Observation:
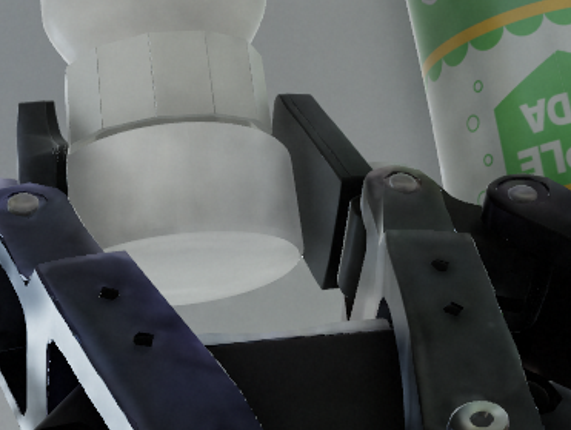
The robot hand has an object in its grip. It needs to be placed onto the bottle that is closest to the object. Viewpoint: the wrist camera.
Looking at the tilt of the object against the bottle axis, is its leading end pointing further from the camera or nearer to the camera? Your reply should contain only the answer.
further
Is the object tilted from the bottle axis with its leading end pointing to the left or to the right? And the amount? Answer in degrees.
0.9° left
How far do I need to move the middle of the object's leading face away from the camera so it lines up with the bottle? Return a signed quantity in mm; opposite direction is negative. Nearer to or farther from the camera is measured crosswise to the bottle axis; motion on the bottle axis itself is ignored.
0.6
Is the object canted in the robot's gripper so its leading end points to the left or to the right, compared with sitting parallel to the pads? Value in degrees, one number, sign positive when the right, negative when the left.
0.4
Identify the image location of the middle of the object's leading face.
(170, 177)
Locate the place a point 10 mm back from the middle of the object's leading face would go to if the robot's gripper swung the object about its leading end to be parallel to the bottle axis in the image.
(175, 230)
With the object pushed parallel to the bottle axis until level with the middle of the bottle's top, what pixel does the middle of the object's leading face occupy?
(167, 146)
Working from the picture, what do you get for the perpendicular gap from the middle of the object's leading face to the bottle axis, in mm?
0.7
